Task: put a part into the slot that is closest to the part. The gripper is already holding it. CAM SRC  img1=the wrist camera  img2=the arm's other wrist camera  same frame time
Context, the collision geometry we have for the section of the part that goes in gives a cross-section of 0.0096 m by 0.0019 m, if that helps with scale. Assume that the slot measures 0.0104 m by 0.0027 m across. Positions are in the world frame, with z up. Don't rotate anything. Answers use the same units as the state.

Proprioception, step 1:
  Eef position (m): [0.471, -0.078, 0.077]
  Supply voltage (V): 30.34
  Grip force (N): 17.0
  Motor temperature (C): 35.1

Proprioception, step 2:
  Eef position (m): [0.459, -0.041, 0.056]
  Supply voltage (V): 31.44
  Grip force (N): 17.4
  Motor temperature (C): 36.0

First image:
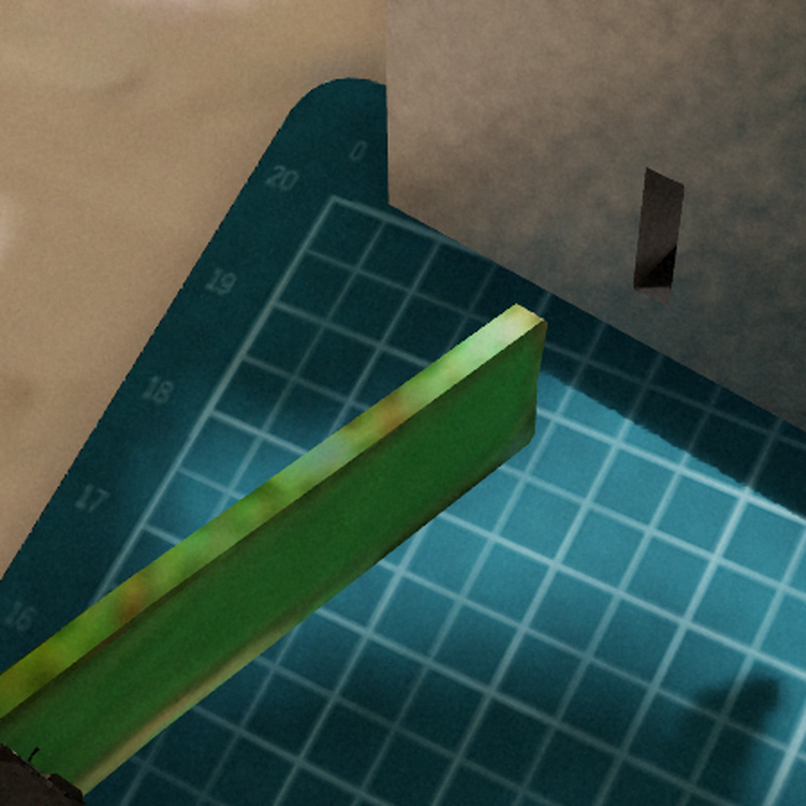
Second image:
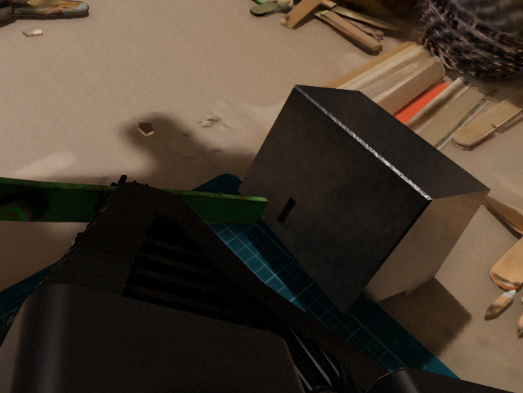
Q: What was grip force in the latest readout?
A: 17.4 N
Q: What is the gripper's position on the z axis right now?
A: 0.056
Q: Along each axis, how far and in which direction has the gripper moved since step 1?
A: [-0.012, 0.037, -0.021]
